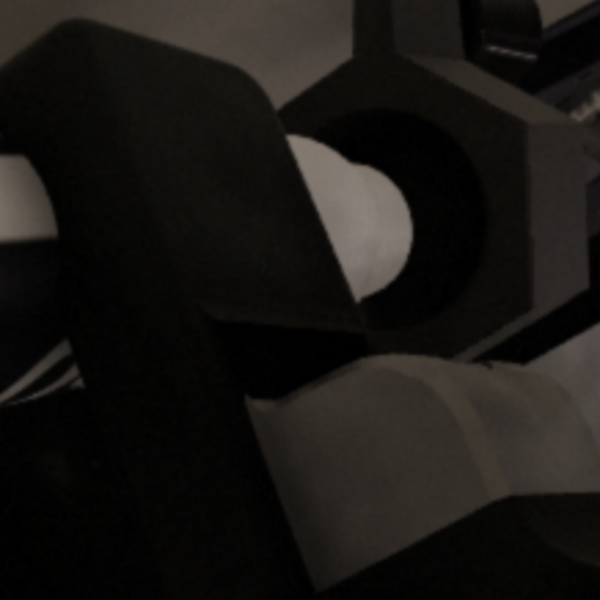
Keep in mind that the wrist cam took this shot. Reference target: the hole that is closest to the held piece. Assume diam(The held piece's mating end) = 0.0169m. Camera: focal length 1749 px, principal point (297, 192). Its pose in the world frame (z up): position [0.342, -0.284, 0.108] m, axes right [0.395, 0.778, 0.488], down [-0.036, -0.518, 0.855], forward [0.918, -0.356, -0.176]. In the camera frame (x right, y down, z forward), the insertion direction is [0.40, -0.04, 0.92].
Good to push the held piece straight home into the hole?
No. Swing the held piece's rear end 3 degrees toward the camera, pivoting on its leading end. Shift the held piece 0.003 m away from the camera. Then slide it straight in.
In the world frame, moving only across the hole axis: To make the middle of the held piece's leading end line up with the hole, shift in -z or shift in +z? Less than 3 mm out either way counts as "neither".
neither
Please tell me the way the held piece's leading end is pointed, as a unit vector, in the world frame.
[1.00, 0.04, 0.04]
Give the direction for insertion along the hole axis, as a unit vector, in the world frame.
[1.00, 0.00, 0.00]
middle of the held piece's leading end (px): (350, 230)
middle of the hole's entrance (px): (379, 219)
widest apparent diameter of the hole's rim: 223 px
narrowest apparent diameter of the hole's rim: 207 px
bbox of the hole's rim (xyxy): [277, 107, 486, 330]
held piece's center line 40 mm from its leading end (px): (106, 254)
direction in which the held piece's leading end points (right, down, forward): [0.45, -0.02, 0.89]
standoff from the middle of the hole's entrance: 0.015 m
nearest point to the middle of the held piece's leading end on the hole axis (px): (321, 227)
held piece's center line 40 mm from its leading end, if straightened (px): (136, 263)
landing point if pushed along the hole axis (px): (406, 221)
